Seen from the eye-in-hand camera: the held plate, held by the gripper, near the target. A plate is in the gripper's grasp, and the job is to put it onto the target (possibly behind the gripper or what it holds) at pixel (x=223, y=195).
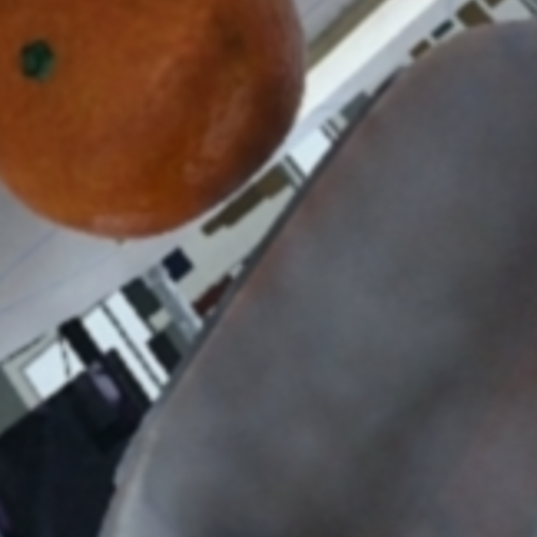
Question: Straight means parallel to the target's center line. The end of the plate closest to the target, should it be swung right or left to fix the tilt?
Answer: It should be swung right.

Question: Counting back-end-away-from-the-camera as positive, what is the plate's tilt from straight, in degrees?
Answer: -6 degrees
